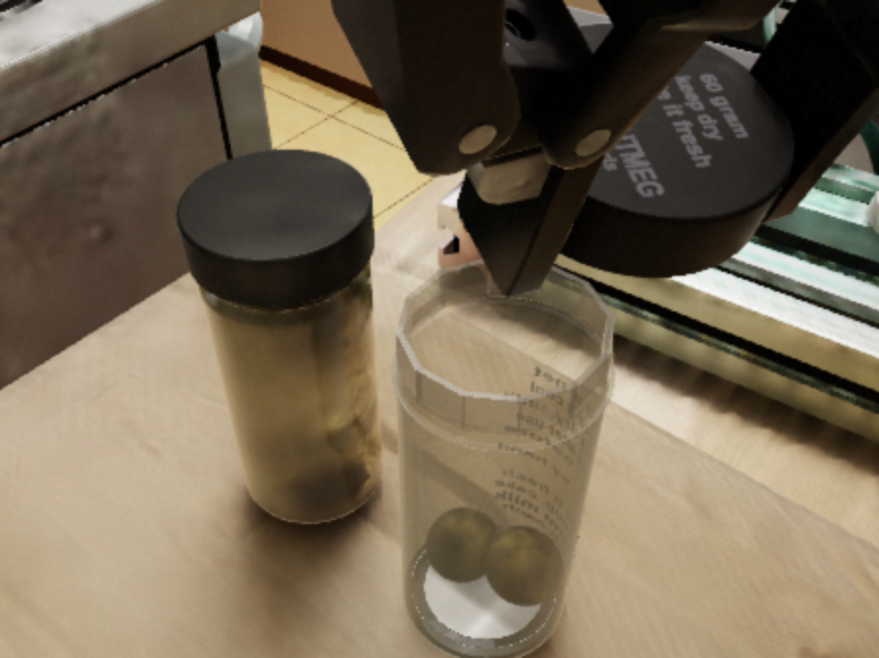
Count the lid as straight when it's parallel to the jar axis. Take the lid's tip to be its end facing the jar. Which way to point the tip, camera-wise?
Toward the camera.
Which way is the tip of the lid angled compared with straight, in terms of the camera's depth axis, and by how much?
Away from the camera, 9°
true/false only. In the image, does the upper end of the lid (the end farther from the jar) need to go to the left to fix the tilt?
true
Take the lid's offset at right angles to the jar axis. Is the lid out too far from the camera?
Yes
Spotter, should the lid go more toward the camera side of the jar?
Yes
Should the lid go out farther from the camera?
No
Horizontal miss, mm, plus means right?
19.2 mm
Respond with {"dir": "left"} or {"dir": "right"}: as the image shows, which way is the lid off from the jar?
{"dir": "right"}
